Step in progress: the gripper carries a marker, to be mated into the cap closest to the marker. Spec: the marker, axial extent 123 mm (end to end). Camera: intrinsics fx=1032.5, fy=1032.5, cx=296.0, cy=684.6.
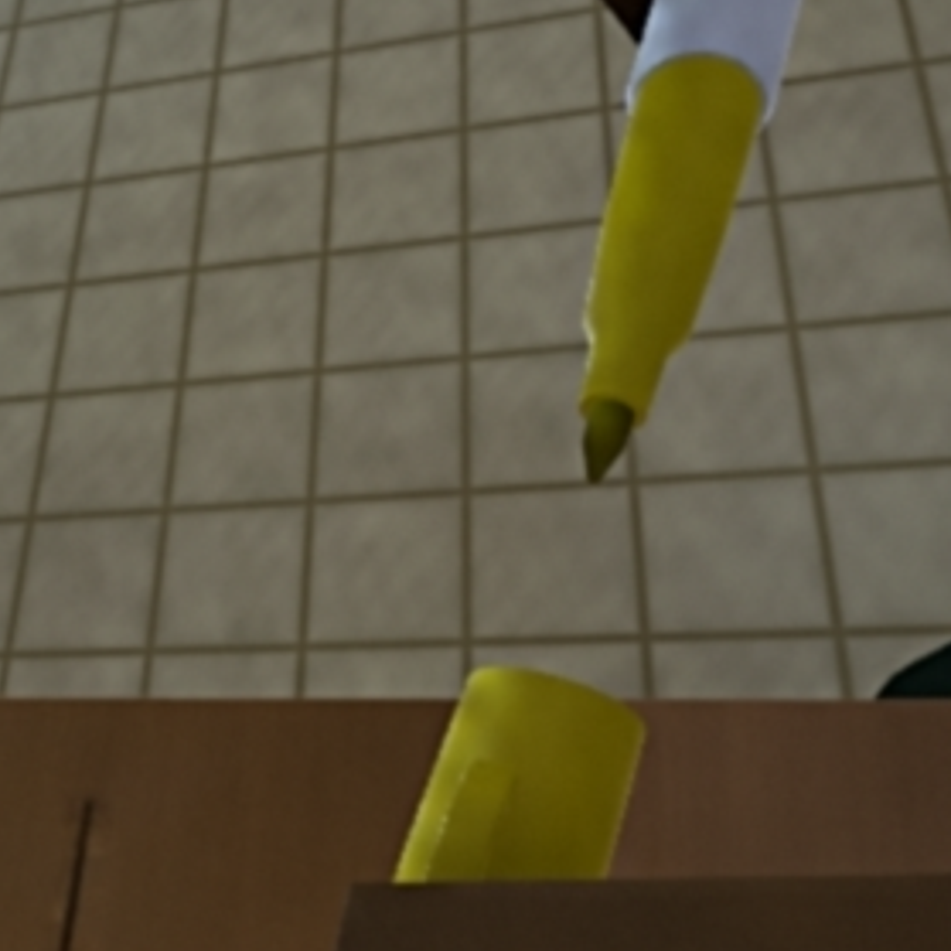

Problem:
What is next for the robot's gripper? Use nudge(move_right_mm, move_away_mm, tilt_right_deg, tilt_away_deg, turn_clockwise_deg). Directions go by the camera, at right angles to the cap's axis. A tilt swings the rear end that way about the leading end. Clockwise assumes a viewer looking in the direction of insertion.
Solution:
nudge(2.4, 2.1, 3, 2, 0)
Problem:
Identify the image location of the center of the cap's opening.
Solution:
(553, 707)
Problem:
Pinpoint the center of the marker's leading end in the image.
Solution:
(593, 480)
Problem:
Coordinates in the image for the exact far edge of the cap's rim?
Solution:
(545, 729)
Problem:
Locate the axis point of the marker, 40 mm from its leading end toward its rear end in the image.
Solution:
(706, 71)
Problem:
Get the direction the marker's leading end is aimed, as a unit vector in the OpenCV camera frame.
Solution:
[-0.31, 0.92, -0.23]
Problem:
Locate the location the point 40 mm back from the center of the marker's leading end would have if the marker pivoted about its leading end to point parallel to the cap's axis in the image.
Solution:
(723, 89)
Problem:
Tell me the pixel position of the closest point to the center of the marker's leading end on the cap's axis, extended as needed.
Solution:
(620, 501)
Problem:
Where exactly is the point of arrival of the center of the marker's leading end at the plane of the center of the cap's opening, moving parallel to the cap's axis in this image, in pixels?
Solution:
(524, 688)
